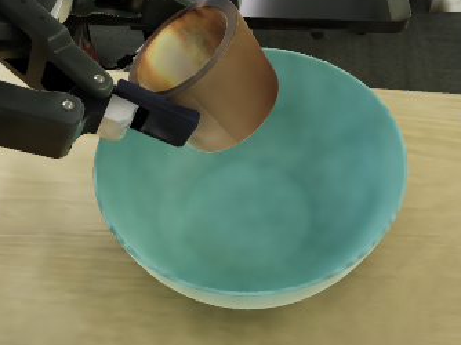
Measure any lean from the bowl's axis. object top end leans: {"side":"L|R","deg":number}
{"side":"L","deg":30.3}
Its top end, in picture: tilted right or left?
left
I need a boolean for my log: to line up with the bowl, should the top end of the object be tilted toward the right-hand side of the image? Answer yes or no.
yes
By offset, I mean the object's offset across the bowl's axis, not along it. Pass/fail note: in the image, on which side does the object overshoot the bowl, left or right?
Left
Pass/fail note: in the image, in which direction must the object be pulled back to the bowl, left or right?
Right
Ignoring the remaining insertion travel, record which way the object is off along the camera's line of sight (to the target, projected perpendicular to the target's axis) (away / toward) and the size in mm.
Away, 9 mm
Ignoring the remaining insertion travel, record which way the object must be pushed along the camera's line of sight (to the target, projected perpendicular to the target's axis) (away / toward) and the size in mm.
Toward, 9 mm
